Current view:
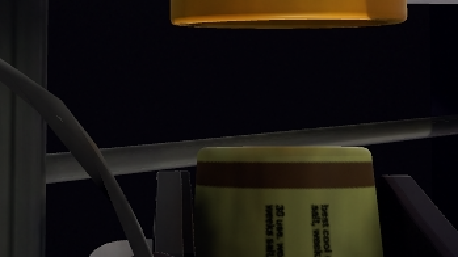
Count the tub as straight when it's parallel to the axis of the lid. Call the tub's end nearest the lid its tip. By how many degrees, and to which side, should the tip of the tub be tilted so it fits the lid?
2° to the right

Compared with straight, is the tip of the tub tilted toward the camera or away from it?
The tip is tilted 7° away from the camera.

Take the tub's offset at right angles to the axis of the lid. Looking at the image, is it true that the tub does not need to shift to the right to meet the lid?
No

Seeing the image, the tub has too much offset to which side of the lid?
The left
